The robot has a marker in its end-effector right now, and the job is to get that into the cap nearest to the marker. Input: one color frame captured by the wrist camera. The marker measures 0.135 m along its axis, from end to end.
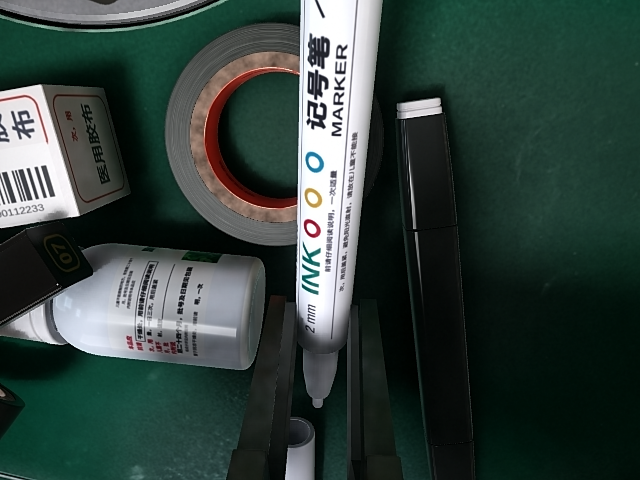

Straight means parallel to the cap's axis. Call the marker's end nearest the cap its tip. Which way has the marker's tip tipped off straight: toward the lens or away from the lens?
Away from the lens, by 12°.
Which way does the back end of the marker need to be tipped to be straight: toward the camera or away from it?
The back end needs to be tipped away from the camera.
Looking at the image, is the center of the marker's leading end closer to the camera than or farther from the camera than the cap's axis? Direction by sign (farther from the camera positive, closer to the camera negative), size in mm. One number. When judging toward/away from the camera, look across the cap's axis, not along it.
-6
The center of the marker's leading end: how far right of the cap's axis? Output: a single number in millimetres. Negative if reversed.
8
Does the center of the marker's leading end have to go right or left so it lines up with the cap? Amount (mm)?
left, 8 mm
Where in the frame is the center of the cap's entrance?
[293, 431]
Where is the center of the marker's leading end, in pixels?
[317, 406]
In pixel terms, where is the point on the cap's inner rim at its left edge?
[276, 432]
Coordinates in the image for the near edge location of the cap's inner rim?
[293, 444]
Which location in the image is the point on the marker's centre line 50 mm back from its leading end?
[324, 287]
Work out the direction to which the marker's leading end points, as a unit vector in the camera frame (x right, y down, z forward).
[-0.04, 0.81, 0.59]
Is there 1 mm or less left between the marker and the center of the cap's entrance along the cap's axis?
no
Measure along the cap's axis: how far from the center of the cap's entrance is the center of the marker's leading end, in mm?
16 mm
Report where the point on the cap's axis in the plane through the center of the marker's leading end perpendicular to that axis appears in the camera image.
[291, 394]
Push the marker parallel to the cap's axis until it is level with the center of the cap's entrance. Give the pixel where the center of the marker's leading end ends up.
[317, 444]
